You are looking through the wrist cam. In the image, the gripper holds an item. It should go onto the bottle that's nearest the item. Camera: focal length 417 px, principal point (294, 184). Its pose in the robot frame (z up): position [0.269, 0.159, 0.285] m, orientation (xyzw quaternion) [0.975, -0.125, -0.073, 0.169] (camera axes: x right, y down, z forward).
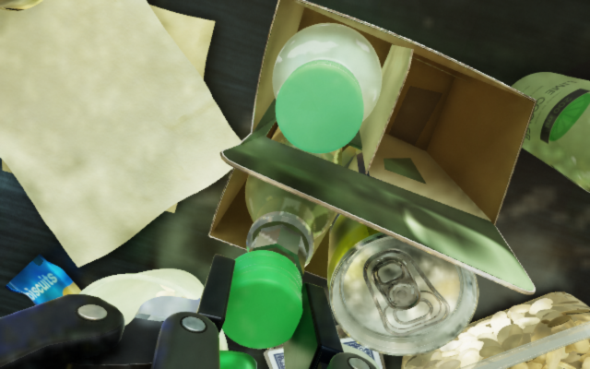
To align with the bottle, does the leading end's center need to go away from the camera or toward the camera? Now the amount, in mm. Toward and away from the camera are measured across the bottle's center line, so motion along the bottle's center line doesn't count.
3.1 mm toward
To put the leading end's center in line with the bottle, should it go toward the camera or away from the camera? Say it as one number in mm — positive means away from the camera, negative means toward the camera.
-3.1
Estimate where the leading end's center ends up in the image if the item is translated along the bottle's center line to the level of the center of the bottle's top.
(264, 275)
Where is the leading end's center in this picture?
(263, 281)
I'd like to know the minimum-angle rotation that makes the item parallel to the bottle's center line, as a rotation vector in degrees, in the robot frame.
[-3, -6, 0]
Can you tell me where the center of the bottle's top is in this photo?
(273, 270)
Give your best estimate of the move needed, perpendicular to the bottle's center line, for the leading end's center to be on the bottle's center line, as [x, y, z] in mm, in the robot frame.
[3.5, 1.5, 0.0]
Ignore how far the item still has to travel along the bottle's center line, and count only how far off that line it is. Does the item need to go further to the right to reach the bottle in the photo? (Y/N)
Y
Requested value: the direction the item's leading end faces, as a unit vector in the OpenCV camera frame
[-0.02, -0.37, 0.93]
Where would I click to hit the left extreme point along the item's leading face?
(225, 273)
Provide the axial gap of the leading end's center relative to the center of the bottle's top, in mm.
3.2
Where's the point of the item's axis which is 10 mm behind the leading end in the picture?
(261, 299)
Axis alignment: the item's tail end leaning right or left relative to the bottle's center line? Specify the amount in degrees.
7° right
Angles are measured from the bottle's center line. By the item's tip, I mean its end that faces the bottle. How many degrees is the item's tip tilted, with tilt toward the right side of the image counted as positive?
-7°
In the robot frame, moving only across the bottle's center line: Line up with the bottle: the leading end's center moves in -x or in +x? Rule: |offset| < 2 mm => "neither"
+x
